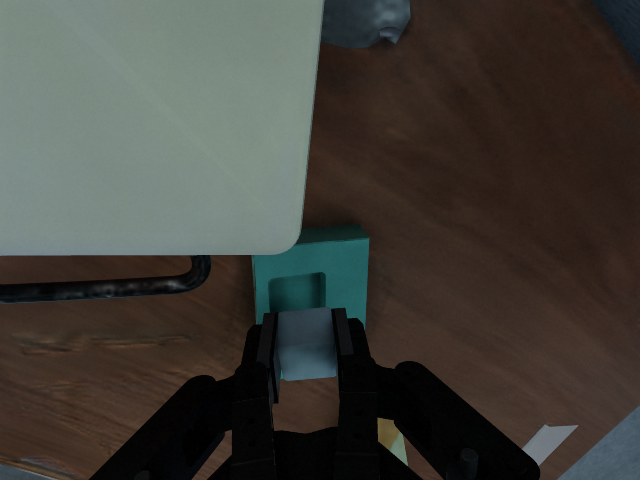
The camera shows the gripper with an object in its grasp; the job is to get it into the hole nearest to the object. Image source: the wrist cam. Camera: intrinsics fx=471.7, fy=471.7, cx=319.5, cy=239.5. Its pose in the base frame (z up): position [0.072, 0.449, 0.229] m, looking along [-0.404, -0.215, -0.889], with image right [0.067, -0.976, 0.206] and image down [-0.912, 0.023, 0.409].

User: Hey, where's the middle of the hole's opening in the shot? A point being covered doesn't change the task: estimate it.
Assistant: (297, 300)
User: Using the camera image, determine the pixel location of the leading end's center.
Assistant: (305, 325)
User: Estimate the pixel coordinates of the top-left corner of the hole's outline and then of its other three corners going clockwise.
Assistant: (267, 277), (325, 271), (325, 322), (270, 328)
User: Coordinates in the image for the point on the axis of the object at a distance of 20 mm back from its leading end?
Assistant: (306, 361)
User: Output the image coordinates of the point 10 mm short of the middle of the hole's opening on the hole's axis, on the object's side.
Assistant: (301, 311)
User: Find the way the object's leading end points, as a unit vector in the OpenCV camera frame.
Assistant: [-0.05, -0.64, 0.76]
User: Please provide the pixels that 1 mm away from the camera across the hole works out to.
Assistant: 1.6
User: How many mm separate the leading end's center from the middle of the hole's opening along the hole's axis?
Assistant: 26.9 mm
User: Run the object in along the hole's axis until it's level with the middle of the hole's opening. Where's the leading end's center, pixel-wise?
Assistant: (296, 296)
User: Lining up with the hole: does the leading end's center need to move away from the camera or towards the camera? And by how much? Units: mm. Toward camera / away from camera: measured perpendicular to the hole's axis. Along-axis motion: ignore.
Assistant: Away, 3.0 mm
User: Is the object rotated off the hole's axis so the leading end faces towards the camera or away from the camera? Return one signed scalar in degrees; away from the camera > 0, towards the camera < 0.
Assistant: -13
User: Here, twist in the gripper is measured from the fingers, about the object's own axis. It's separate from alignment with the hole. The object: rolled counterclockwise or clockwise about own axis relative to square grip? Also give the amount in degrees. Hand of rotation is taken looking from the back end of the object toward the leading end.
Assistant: Counterclockwise, 1 deg
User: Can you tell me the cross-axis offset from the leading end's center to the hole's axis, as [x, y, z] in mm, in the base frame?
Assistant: [-2.9, -0.7, 0.0]
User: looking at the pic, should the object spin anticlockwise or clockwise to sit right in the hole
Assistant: clockwise
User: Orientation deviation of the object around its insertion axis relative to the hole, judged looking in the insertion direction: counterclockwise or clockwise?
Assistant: counterclockwise
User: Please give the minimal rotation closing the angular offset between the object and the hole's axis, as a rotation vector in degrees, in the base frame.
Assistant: [8, 16, 0]
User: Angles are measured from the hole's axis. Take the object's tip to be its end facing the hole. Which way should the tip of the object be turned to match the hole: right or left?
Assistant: Left
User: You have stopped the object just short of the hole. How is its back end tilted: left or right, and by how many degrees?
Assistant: Left, 12°
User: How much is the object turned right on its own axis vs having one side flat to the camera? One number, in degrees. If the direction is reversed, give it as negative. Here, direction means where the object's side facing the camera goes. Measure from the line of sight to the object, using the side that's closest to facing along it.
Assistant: -4
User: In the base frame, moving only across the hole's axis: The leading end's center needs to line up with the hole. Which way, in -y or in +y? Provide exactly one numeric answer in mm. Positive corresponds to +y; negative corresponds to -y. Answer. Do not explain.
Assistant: -0.7
